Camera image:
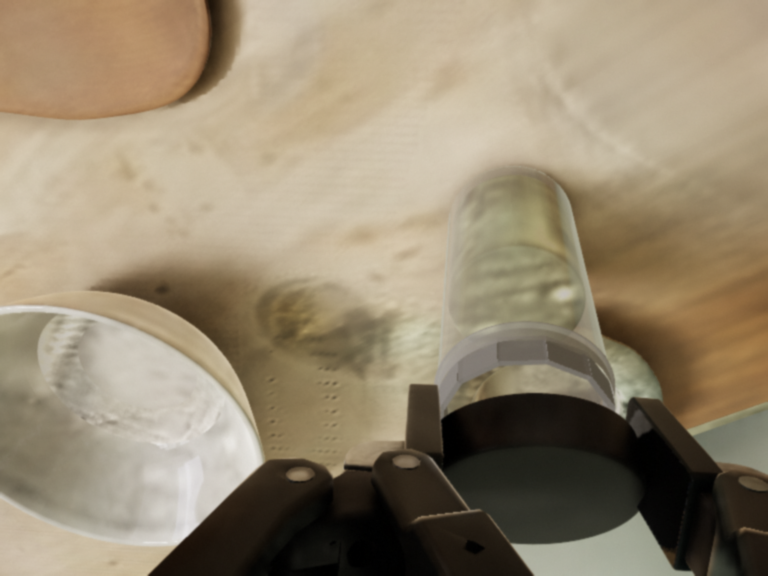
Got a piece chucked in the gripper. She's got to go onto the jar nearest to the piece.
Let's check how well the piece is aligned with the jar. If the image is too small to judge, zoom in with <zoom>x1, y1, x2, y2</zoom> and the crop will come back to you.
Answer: <zoom>350, 246, 680, 576</zoom>
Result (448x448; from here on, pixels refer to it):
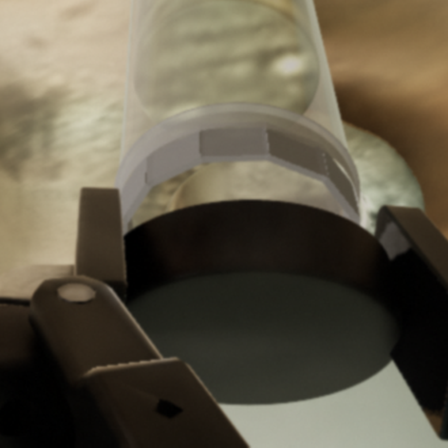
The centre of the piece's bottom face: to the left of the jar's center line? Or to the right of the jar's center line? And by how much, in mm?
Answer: 0.1 mm right
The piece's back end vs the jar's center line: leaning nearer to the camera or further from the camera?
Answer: Further
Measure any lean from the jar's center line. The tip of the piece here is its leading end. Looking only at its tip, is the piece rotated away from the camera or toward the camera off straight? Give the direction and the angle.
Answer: Toward the camera, 11°
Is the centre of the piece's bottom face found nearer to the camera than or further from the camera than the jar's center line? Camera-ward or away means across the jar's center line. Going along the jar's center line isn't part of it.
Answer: Further
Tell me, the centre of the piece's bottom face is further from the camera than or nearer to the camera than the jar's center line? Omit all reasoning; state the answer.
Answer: Further
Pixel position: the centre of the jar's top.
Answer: (238, 244)
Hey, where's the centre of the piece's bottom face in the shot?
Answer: (242, 279)
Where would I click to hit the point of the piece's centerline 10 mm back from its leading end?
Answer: (246, 331)
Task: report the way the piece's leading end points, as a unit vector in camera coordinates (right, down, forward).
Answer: [0.07, -0.73, 0.68]
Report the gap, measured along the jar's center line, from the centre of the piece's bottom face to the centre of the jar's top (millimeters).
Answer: 7.7
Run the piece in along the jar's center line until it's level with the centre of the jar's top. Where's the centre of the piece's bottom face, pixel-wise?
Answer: (238, 246)
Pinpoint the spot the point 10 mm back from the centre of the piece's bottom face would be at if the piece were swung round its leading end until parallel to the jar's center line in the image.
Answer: (246, 325)
